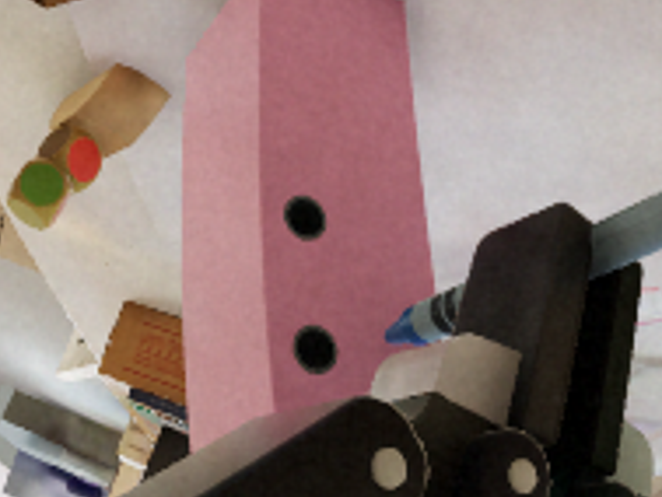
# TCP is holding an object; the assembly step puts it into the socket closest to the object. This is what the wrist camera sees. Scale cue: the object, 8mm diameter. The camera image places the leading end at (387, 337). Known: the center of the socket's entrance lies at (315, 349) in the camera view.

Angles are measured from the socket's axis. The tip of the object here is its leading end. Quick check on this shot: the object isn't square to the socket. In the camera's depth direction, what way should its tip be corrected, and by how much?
Away from the camera, 5°
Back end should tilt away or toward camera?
toward
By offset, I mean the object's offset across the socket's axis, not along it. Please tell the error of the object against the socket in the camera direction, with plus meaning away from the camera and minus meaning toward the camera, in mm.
+6 mm
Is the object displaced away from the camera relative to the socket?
Yes
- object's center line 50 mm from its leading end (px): (572, 260)
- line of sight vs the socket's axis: 30 deg
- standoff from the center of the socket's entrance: 19 mm
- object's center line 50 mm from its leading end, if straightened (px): (556, 266)
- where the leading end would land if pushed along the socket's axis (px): (343, 355)
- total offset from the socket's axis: 7 mm
